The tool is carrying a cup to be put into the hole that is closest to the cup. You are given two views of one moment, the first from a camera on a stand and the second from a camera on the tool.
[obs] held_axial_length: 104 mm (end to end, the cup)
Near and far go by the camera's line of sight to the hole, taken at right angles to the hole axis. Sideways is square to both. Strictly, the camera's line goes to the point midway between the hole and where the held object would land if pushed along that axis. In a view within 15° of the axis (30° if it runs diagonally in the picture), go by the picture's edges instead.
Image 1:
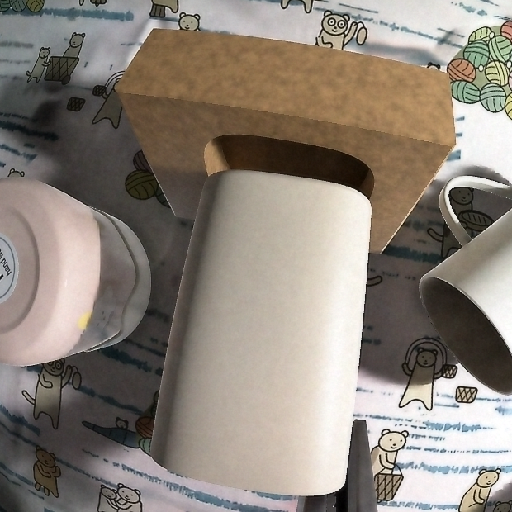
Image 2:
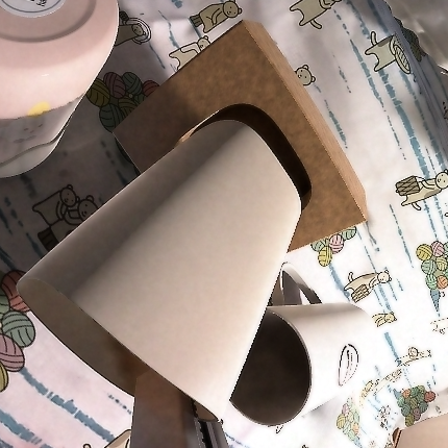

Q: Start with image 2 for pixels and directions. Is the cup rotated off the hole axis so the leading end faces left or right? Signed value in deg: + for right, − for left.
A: 1
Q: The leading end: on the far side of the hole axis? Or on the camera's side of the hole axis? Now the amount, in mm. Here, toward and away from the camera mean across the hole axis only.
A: Far side, 4 mm
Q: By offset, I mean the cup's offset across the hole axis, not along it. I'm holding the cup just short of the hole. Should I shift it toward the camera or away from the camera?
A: I should shift it toward the camera.
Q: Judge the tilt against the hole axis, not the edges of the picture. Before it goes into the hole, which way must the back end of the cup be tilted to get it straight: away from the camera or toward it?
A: The back end must be tilted 8° toward the camera.
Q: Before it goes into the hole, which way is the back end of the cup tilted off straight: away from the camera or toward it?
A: The back end is tilted 8° away from the camera.
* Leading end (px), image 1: (287, 205)
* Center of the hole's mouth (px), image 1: (286, 189)
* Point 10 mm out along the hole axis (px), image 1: (282, 211)
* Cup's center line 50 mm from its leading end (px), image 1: (269, 325)
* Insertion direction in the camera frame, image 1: [0.16, -0.86, 0.48]
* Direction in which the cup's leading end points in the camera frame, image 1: [0.13, -0.92, 0.37]
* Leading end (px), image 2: (230, 186)
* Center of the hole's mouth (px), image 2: (237, 177)
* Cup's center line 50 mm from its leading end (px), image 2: (181, 251)
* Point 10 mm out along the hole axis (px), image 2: (231, 185)
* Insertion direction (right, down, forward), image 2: [0.26, -0.44, 0.86]
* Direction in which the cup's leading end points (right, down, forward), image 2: [0.34, -0.52, 0.79]
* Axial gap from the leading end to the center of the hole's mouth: 5 mm
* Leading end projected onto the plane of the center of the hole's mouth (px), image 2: (233, 182)
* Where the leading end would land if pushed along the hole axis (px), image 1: (289, 194)
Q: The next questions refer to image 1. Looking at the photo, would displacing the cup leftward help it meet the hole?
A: Yes
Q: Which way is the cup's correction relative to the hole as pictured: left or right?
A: Left
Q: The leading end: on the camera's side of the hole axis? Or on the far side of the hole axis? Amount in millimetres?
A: Far side, 3 mm
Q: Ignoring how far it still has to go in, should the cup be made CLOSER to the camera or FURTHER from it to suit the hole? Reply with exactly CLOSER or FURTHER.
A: CLOSER
